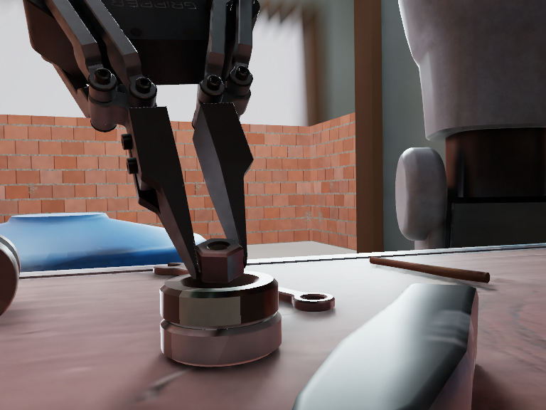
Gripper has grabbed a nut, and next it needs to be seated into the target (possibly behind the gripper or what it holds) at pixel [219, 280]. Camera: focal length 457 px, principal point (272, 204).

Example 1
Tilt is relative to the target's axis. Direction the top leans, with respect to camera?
Toward the camera.
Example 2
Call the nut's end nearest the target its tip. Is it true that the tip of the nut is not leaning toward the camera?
Yes
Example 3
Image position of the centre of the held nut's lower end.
(219, 274)
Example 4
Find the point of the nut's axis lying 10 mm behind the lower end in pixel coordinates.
(218, 245)
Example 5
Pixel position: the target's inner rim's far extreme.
(219, 273)
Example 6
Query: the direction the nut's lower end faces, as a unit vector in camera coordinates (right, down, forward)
[0.00, 0.95, 0.30]
